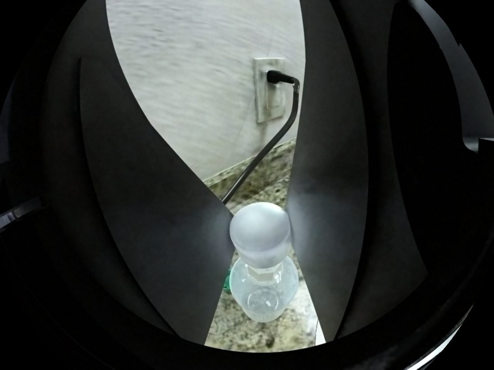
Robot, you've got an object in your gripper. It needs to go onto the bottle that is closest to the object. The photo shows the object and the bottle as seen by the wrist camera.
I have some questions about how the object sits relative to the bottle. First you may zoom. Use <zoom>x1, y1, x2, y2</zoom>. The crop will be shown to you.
<zoom>220, 200, 320, 300</zoom>
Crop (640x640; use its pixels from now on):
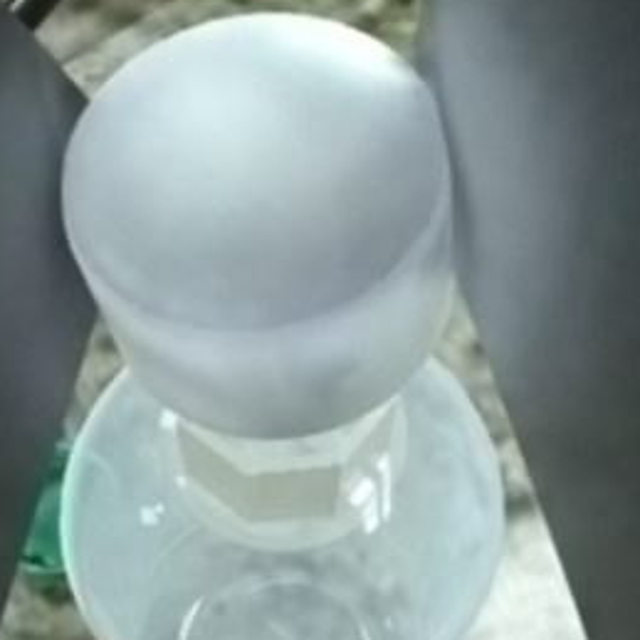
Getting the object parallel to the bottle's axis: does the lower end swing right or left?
Left
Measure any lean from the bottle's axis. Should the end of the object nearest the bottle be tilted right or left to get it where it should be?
left
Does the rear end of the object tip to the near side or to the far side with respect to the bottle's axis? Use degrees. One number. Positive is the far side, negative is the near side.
-1
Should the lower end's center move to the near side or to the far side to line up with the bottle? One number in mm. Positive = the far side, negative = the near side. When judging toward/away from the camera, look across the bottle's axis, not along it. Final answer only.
1.6
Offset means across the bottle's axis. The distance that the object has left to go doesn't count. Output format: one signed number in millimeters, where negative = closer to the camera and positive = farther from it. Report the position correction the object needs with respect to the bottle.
1.6
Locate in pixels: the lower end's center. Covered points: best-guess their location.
(279, 281)
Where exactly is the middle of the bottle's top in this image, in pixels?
(282, 368)
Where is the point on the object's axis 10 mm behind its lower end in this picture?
(265, 219)
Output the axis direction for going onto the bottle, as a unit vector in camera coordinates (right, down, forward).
[0.08, 0.75, 0.65]
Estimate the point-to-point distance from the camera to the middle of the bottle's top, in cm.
11.5 cm
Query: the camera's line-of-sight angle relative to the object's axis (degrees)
30
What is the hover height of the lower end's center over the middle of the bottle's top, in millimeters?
20.6
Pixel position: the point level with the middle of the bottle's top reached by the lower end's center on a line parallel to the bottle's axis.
(280, 383)
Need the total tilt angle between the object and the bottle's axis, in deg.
6
